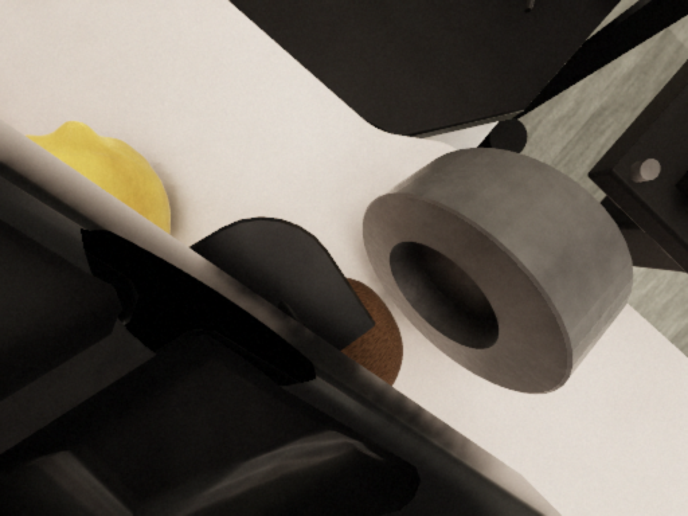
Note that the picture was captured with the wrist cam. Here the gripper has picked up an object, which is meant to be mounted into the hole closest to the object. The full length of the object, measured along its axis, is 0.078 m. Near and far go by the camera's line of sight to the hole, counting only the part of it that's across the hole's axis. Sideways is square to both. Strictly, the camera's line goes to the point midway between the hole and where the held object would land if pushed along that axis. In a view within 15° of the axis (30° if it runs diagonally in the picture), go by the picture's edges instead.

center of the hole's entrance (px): (434, 295)
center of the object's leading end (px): (386, 309)
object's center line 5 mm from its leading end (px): (376, 316)
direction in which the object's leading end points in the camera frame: [0.85, -0.51, 0.15]
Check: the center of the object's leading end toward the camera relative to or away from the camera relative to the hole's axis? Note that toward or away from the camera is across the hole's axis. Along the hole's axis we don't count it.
away
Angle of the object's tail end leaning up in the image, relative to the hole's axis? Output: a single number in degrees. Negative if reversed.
+7
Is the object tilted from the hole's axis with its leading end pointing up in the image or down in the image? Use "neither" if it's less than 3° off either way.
down
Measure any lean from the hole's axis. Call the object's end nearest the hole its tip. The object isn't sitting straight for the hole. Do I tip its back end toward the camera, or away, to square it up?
Toward
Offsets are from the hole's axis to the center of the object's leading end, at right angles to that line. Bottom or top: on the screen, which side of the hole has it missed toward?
top
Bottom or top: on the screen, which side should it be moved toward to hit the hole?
bottom
